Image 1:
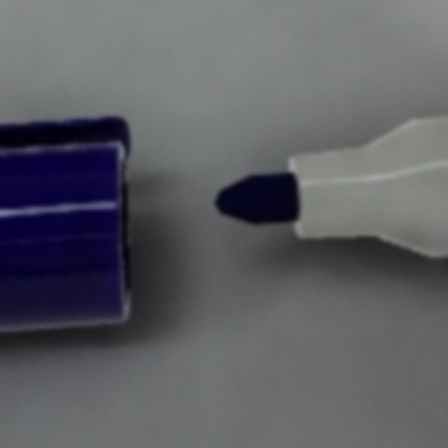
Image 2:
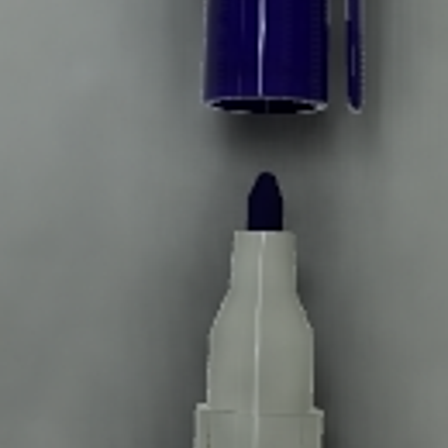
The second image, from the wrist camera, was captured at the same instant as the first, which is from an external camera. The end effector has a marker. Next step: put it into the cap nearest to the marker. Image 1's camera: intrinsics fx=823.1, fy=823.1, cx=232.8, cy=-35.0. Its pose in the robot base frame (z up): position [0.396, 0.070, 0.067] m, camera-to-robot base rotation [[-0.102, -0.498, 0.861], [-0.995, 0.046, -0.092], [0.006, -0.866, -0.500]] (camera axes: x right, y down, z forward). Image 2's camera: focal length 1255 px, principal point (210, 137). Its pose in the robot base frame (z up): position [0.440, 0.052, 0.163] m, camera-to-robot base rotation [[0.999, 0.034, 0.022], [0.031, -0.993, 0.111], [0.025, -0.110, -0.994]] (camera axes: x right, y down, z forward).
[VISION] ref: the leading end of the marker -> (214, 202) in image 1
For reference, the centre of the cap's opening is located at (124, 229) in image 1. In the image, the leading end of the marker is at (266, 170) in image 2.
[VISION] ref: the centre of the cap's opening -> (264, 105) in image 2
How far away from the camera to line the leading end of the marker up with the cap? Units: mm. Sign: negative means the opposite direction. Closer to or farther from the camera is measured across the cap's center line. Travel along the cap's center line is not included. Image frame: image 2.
2.2
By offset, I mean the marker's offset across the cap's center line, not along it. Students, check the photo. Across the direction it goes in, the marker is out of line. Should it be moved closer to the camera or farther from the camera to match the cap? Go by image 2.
Farther
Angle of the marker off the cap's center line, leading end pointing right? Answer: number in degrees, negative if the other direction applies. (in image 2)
0
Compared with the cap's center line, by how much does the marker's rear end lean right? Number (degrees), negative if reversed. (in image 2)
0
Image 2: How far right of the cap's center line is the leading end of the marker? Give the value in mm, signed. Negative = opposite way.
0.5
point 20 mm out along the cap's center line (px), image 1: (338, 213)
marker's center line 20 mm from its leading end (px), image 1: (427, 186)
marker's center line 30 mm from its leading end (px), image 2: (258, 421)
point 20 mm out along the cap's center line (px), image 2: (260, 267)
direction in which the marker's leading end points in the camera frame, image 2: [0.04, -0.99, 0.12]
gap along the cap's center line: 8.3 mm
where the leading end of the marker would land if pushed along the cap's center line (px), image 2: (268, 103)
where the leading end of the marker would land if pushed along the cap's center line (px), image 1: (123, 209)
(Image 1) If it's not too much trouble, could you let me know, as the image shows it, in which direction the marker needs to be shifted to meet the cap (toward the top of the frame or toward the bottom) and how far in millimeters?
Toward the bottom of the frame, 1.8 mm
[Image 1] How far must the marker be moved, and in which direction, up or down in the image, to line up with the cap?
1.8 mm down
